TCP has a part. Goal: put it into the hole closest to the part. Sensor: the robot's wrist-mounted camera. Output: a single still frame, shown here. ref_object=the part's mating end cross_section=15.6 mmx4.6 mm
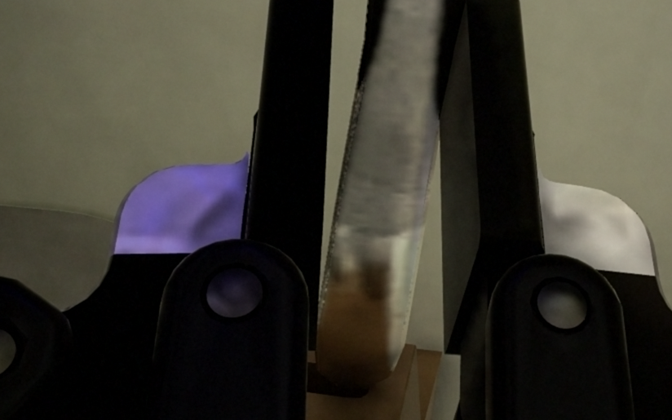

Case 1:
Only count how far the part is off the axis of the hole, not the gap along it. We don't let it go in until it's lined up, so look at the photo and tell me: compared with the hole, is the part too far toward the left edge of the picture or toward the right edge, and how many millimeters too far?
Toward the right edge, 4.9 mm
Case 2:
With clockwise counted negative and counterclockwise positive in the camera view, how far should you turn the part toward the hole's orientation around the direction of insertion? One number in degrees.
-8°
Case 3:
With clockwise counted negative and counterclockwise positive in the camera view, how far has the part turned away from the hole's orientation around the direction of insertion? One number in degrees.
+8°
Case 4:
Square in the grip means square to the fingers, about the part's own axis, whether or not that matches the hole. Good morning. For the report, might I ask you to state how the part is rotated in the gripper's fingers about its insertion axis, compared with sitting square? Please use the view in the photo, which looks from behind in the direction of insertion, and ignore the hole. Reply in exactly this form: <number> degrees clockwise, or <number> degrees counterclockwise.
2 degrees clockwise
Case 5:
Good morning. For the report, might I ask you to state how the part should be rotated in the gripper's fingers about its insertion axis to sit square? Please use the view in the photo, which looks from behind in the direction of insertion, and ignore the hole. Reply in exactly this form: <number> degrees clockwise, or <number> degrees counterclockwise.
2 degrees counterclockwise
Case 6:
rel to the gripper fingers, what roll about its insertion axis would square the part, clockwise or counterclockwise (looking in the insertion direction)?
counterclockwise
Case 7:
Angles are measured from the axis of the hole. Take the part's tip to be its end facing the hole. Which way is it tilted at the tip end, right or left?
left
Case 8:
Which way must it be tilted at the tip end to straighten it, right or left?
right
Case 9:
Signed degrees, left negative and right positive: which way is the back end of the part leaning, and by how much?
+7°
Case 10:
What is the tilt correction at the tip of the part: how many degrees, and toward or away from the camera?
9° toward the camera
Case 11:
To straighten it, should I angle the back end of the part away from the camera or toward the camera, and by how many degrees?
Away from the camera, 9 degrees
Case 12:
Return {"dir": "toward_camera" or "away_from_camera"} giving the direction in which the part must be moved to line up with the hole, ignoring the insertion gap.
{"dir": "away_from_camera"}
